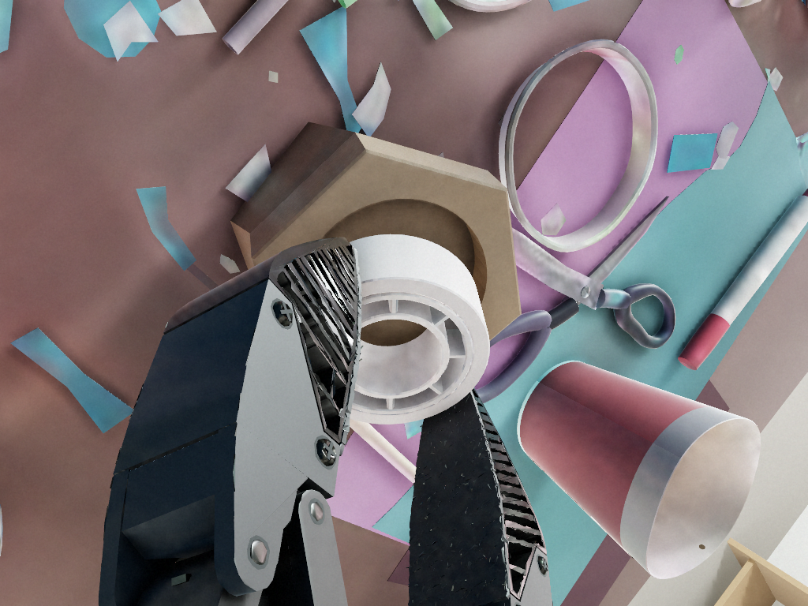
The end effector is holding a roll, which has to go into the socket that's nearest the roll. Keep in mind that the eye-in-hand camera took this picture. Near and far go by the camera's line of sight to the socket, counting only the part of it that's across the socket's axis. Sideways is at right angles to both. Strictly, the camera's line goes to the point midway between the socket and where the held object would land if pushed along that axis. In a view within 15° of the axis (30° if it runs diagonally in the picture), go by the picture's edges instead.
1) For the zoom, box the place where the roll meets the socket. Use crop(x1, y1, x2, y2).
crop(120, 70, 570, 520)
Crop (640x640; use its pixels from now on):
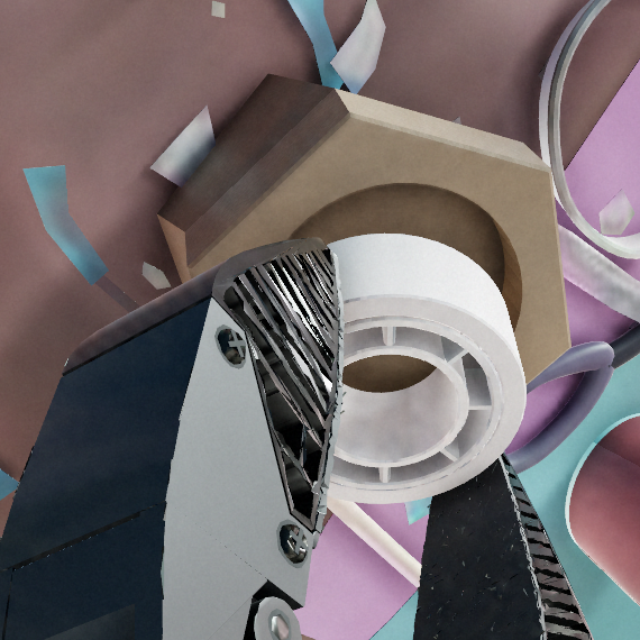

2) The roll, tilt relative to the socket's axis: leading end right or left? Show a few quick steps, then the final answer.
Leading end at (382, 342)
20 mm back along its center line: (387, 409)
If it were straight, that would be at (404, 394)
The difference has a component of 21.1 px left
At about 5.41 px/mm, that's 21.1 / 5.41 = 3.9 mm
Its back end leans asin(3.9 / 20) = 11° that way, so its leading end points right
=> Right

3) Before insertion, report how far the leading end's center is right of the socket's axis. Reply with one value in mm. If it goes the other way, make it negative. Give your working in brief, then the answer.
Leading end at (382, 342), socket at (394, 311)
Gap along the axis ≈ 12.3 mm
Pushed straight in, it lands at (370, 314)
Its miss has a component of 23.0 px left
Scale that way ≈ 4.68 px/mm
Offset = 23.0 / 4.68 = 4.9 mm
=> -4.9

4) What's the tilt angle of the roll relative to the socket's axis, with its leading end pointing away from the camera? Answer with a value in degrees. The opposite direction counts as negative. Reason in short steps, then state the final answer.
Leading end at (382, 342)
20 mm back along its center line: (387, 409)
If it were straight, that would be at (404, 394)
The difference has a component of 7.9 px farther from the camera
At about 4.44 px/mm, that's 7.9 / 4.44 = 1.8 mm
Its back end leans asin(1.8 / 20) = 5° that way, so its leading end points closer to the camera
=> -5

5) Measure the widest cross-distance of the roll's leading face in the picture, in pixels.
258 px

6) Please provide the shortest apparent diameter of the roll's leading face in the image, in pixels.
202 px

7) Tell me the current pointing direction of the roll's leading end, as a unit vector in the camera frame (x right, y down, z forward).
[-0.07, -0.61, 0.79]

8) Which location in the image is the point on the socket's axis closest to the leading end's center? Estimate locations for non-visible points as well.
(407, 338)

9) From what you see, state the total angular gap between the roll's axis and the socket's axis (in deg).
12 degrees
